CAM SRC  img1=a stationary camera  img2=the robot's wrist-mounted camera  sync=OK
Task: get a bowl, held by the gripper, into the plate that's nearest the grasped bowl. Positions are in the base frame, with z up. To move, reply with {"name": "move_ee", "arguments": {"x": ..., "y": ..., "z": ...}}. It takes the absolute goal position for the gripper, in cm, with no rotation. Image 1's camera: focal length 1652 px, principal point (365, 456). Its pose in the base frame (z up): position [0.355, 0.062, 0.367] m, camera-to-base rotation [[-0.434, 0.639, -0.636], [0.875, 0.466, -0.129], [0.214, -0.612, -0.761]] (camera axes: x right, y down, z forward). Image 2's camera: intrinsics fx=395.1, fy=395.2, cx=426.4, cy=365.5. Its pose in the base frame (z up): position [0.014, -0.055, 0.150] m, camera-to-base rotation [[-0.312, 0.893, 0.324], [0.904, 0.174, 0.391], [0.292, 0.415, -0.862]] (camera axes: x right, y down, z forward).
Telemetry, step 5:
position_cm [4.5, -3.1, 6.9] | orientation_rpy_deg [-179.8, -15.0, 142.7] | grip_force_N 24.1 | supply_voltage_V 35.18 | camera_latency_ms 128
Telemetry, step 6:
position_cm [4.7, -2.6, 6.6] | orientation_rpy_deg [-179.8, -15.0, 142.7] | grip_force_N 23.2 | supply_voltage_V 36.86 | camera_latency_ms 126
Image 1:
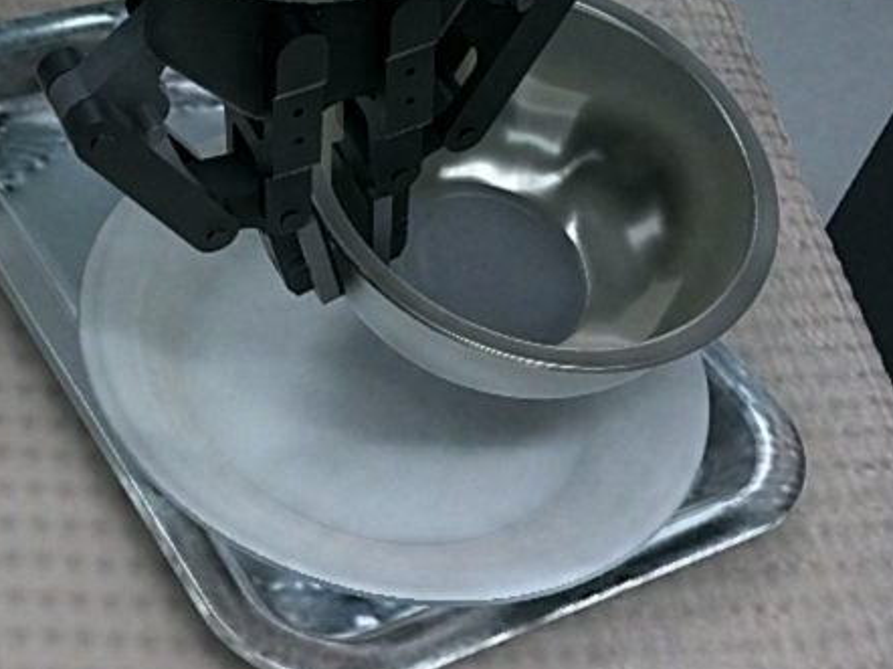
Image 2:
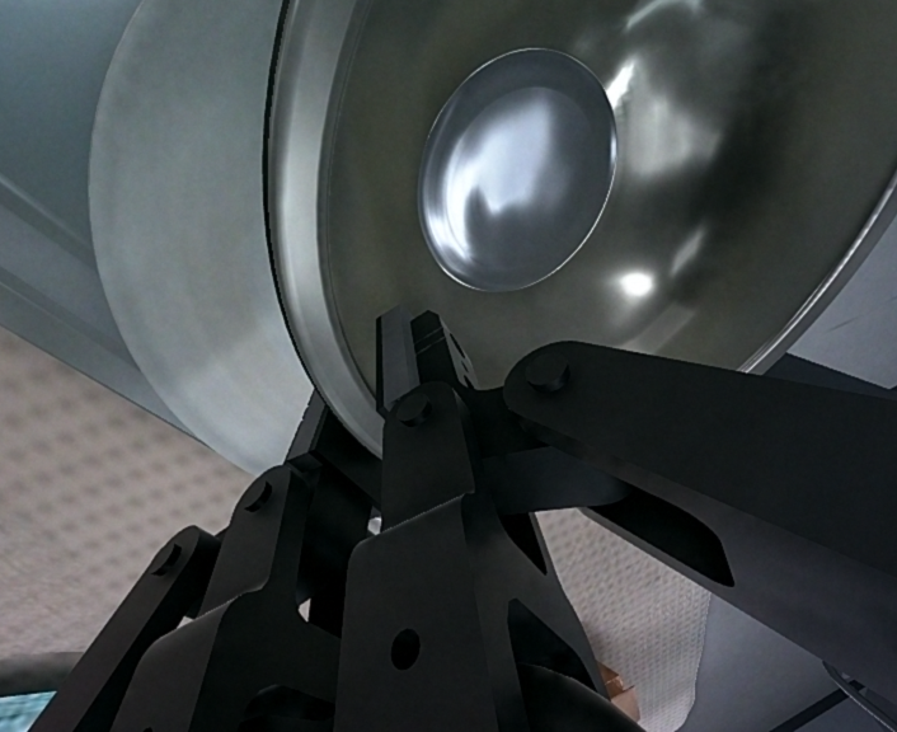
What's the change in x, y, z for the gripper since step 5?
[0.2, 0.5, -0.3]

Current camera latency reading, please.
126 ms

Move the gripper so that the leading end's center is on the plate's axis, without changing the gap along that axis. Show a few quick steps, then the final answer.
Now at [4.7, -2.6, 6.6]
Move by [3.2, -1.0, 0.0]
x: 4.7 + 3.2 = 7.9
y: -2.6 - 1.0 = -3.6
z: 6.6 + 0.0 = 6.6
Final answer: {"name": "move_ee", "arguments": {"x": 7.9, "y": -3.6, "z": 6.6}}
